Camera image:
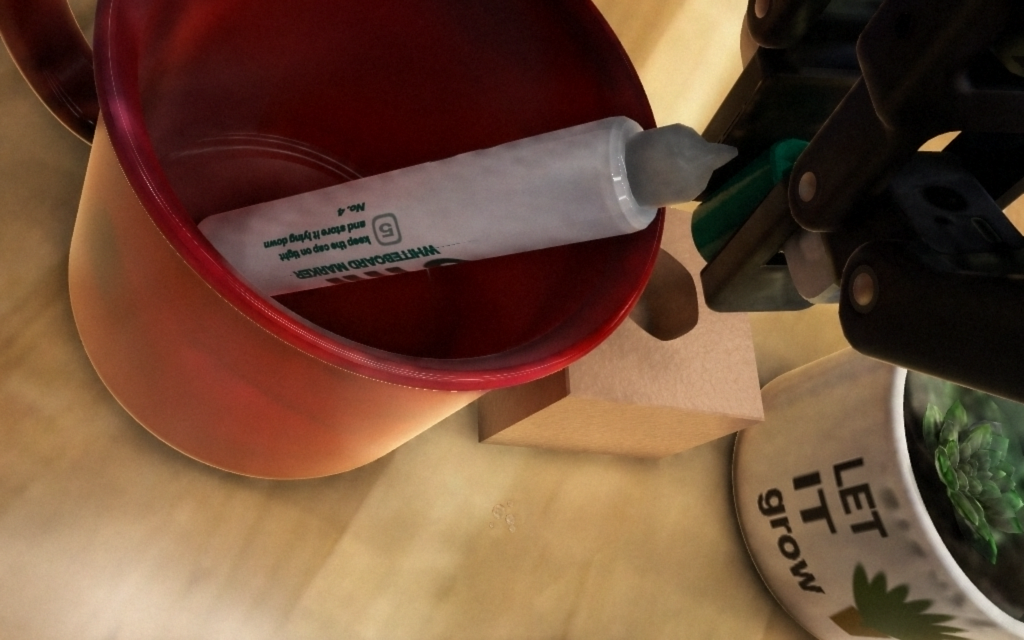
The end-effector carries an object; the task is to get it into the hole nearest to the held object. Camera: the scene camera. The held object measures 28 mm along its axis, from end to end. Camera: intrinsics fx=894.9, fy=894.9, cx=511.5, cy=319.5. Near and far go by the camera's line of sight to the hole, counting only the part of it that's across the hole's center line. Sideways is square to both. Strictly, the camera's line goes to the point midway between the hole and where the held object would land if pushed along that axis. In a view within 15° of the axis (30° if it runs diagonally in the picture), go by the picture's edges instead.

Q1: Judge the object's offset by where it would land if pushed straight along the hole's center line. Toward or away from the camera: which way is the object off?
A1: Toward the camera
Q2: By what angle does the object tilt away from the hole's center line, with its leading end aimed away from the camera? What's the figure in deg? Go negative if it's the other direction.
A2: -1
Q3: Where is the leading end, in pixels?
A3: [721, 239]
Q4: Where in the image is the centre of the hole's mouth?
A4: [657, 291]
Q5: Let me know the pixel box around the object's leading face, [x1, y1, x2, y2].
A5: [689, 201, 753, 277]
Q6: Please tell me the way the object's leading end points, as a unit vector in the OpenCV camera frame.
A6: [-0.50, 0.34, 0.80]
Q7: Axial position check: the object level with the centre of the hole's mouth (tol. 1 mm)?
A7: No
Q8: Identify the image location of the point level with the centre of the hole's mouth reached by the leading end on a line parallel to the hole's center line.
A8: [631, 295]
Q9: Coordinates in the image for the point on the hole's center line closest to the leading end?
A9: [749, 235]
